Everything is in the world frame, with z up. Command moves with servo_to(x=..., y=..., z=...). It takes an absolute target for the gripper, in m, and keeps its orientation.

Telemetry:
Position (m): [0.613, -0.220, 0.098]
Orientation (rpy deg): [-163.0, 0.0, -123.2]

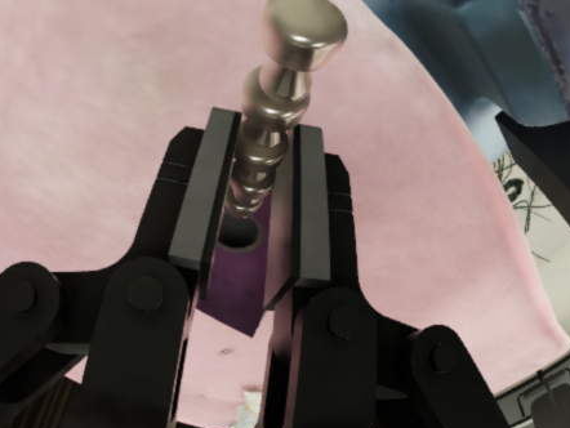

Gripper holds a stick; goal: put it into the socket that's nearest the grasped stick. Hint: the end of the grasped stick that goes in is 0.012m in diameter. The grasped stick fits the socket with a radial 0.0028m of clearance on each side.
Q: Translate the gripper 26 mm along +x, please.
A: servo_to(x=0.639, y=-0.220, z=0.098)
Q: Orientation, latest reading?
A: [-163.0, 0.0, -123.2]
